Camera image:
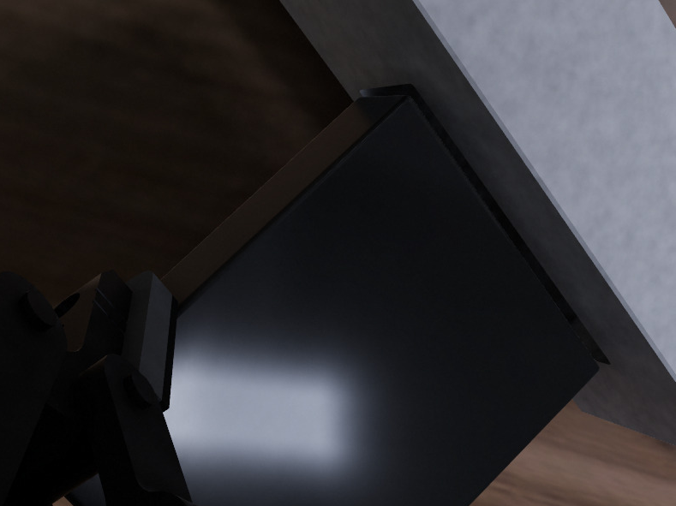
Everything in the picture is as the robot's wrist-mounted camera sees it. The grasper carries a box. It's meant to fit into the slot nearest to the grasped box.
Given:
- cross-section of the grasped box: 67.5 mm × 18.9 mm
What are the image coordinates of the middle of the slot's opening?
[485, 227]
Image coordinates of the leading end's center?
[486, 230]
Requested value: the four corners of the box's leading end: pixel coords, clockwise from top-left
[363, 92], [413, 89], [605, 365], [545, 346]
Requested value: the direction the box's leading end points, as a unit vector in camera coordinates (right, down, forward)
[0.72, -0.67, 0.17]
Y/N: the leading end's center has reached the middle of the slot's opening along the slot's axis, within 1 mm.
no
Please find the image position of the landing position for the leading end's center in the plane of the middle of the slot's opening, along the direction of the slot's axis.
[499, 217]
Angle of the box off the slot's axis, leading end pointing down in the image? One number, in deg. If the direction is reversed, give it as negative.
0
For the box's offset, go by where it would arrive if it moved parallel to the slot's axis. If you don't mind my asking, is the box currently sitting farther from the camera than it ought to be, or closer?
closer
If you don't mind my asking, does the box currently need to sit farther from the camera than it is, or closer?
farther
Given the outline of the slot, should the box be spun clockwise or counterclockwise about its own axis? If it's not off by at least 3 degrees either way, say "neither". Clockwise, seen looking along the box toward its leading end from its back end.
neither
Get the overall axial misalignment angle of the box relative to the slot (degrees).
0
